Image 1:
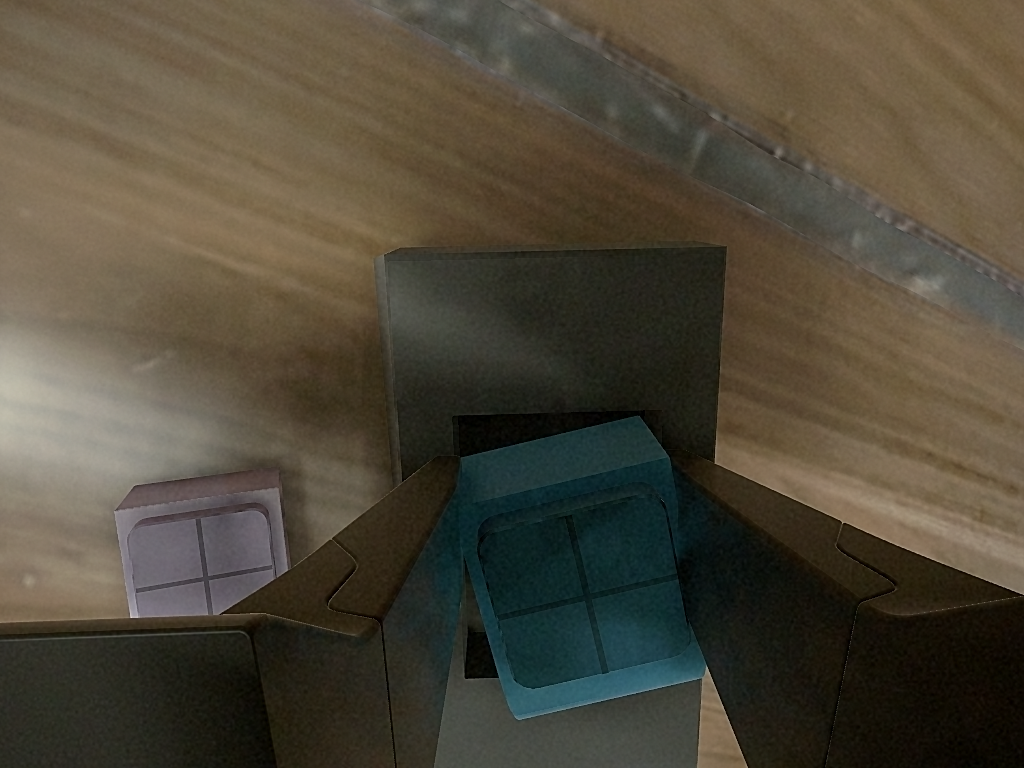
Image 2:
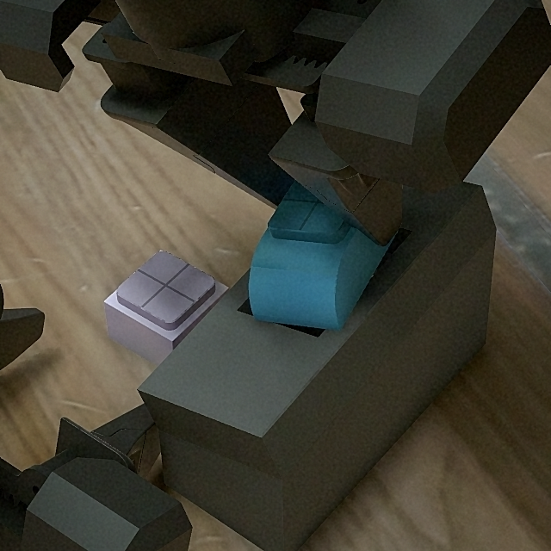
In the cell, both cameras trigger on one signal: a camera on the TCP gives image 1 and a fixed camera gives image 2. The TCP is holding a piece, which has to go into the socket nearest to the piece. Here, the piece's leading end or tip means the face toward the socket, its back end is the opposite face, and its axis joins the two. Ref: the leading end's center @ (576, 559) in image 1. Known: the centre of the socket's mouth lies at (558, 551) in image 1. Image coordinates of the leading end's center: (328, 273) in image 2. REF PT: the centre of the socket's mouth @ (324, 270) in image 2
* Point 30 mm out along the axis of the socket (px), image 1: (577, 660)
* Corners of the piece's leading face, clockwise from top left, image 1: (455, 458), (639, 414), (686, 651), (520, 690)
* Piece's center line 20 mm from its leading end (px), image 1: (594, 628)
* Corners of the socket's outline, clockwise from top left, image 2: (330, 208), (412, 231), (318, 337), (236, 310)
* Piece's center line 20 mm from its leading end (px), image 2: (310, 227)
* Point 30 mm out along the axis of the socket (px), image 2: (295, 201)
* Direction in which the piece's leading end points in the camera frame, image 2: [0.31, 0.71, 0.63]
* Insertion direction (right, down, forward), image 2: [0.32, 0.72, 0.61]
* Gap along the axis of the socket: 1 mm
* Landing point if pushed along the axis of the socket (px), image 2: (329, 275)
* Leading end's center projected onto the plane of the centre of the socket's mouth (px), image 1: (575, 557)
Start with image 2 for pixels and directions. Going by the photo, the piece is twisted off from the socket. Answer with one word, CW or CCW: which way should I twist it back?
CW
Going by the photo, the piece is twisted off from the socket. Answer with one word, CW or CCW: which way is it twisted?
CCW
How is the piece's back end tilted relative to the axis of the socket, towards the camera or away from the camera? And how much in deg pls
Towards, 1°
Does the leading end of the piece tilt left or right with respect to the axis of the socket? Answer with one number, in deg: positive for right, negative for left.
0
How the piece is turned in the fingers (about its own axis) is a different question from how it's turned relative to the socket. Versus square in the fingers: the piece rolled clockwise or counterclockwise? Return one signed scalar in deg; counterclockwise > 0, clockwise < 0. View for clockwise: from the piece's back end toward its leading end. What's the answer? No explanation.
+12
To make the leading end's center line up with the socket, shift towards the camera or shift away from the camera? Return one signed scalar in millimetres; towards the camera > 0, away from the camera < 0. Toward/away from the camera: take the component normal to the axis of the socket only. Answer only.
-3
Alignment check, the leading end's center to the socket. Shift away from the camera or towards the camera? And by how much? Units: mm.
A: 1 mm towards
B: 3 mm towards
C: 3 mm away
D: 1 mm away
C
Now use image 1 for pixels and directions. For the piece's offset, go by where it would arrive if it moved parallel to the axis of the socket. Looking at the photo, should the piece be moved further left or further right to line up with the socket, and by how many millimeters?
Further left, 3 mm
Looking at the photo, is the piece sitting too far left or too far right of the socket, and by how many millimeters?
Too far right, 3 mm
